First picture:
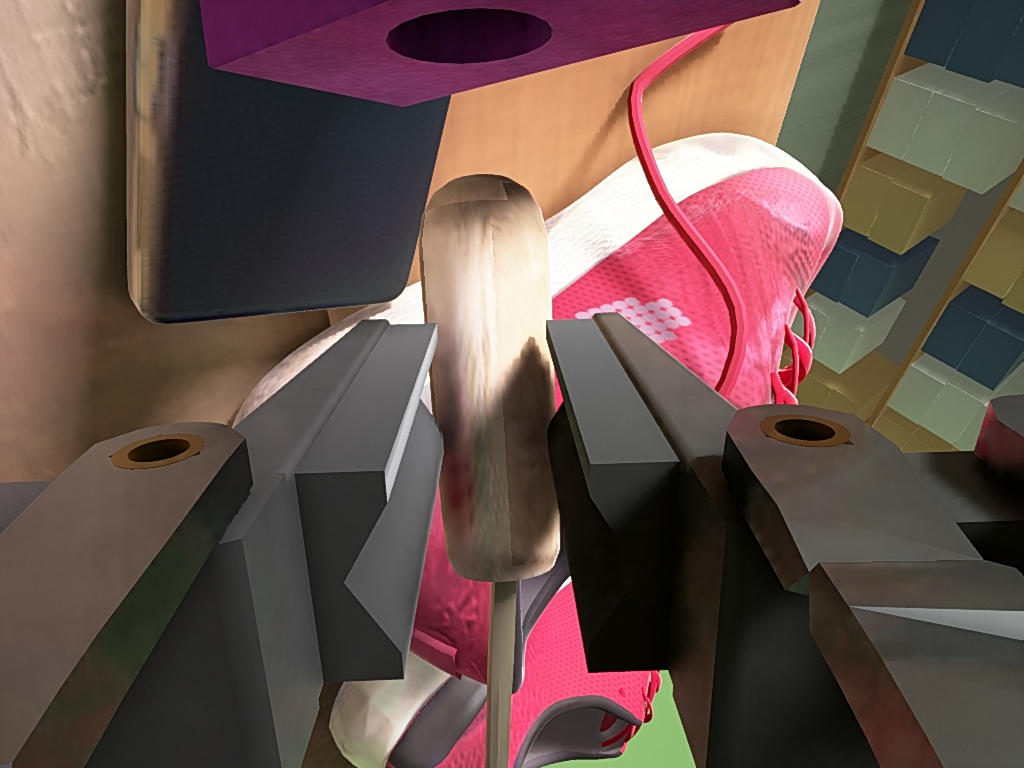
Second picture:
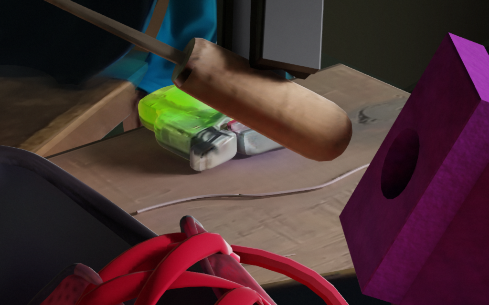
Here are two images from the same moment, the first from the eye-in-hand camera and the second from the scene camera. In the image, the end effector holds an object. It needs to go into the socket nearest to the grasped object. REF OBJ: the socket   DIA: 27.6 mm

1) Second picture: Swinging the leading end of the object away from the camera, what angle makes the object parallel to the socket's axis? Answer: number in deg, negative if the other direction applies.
4
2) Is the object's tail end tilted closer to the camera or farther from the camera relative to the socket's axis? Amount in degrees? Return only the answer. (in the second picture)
farther, 4 degrees
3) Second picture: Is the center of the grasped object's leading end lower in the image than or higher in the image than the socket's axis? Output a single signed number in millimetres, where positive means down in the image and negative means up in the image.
0
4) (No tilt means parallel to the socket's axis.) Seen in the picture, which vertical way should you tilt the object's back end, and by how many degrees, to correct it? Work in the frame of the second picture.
Down, 8°
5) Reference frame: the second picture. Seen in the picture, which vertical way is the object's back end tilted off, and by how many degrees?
Up, 8°
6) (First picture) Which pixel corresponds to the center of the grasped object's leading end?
x=479, y=179
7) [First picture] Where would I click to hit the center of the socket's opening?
x=469, y=39
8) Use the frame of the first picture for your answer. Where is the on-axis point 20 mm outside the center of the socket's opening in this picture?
x=478, y=163
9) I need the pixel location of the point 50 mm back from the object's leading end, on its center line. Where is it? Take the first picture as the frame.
x=498, y=467
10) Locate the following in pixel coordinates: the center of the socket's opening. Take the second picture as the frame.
x=399, y=163
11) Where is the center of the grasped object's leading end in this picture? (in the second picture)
x=345, y=143
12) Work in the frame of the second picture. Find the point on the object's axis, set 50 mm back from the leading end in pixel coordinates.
x=226, y=81
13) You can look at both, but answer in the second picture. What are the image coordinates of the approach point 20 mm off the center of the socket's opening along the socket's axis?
x=352, y=146
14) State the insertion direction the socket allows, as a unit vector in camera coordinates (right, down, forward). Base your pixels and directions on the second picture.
[0.90, 0.30, 0.32]
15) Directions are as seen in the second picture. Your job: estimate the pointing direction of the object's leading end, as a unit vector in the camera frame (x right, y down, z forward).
[0.86, 0.44, 0.25]
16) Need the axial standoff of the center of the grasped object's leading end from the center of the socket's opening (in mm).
23 mm
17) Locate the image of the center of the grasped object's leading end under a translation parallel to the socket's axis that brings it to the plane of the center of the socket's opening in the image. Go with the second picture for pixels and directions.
x=399, y=162
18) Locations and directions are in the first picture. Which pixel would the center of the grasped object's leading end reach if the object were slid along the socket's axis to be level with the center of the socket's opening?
x=469, y=38
